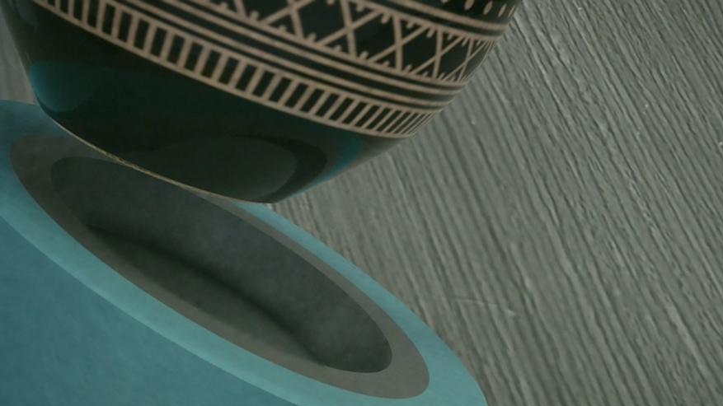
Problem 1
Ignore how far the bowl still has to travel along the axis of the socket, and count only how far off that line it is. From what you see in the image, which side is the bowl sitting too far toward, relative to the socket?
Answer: The left

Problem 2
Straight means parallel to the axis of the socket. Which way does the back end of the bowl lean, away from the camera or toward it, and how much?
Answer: Away from the camera, 2 degrees.

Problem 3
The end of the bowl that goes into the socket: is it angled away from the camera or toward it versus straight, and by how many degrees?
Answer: Toward the camera, 2°

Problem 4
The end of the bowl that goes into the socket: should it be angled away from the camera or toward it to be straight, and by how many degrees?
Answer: Away from the camera, 2°

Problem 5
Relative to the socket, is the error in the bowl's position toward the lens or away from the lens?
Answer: Toward the lens

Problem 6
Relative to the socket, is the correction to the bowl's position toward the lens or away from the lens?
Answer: Away from the lens

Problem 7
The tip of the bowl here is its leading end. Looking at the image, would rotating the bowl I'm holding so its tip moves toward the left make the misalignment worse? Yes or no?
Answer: No
